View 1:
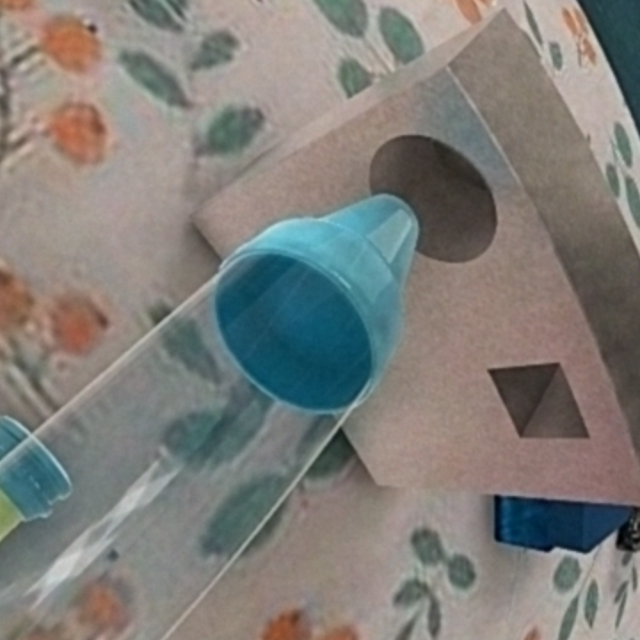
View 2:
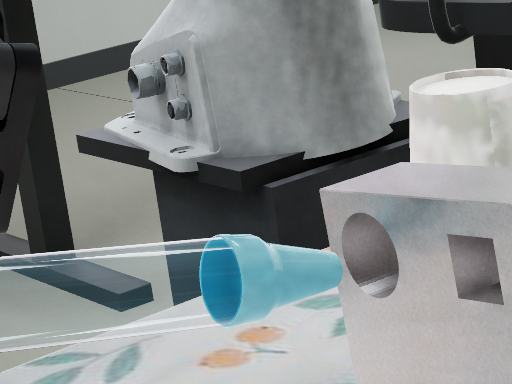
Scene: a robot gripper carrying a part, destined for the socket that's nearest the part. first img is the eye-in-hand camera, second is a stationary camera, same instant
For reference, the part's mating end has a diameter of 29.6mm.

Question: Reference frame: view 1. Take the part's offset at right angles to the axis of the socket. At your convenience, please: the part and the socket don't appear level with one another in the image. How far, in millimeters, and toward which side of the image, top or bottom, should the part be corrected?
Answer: Toward the bottom, 3.6 mm
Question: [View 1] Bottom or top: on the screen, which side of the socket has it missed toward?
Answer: top
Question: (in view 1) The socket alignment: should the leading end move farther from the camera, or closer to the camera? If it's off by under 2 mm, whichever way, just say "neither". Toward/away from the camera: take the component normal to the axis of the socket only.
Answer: neither
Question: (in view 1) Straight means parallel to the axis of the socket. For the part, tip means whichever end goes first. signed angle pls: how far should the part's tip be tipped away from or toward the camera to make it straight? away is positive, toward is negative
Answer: -12°
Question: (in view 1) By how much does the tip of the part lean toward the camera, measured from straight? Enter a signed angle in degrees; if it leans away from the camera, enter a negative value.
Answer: -12°
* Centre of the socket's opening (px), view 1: [431, 201]
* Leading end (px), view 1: [391, 221]
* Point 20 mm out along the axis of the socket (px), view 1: [390, 250]
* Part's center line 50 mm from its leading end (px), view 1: [276, 350]
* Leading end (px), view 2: [334, 269]
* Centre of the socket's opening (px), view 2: [369, 255]
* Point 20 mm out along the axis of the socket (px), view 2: [325, 271]
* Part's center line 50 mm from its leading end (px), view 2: [209, 282]
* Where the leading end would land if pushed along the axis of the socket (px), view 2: [364, 258]
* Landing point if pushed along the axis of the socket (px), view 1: [418, 189]
